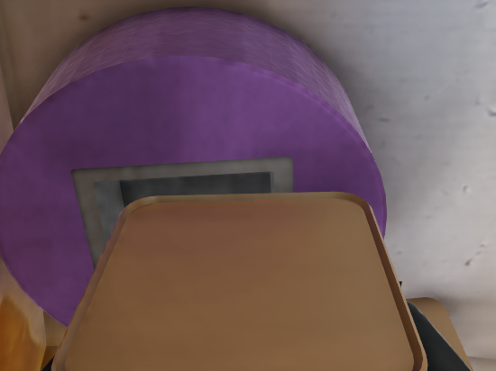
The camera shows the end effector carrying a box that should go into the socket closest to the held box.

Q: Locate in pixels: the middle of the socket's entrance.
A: (191, 237)

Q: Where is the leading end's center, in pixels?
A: (249, 277)

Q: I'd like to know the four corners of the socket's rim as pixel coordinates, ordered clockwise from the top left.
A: (90, 182), (275, 171), (278, 285), (117, 294)

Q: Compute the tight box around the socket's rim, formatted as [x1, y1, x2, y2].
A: [90, 171, 278, 294]

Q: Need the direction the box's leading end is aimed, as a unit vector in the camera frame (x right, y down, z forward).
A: [0.03, -0.35, 0.94]

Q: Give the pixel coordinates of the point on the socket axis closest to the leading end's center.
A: (182, 341)

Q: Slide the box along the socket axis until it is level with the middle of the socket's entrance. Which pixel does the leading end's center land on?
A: (244, 180)

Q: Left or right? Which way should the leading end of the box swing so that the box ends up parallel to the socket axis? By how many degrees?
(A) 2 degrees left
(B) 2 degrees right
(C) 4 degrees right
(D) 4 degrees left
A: D

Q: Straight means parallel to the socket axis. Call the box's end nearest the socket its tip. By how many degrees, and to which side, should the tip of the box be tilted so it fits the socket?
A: 4° to the left

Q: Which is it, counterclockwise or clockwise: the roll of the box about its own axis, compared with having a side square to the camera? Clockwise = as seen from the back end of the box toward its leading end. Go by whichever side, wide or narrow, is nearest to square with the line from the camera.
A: counterclockwise

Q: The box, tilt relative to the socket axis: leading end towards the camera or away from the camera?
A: away

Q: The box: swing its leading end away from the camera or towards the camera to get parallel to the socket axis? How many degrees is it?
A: towards, 8 degrees

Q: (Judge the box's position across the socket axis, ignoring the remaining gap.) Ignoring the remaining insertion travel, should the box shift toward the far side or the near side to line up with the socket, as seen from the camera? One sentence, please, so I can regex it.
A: It should shift toward the far side.

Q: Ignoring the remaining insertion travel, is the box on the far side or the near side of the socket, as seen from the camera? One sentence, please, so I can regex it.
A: It is on the near side.
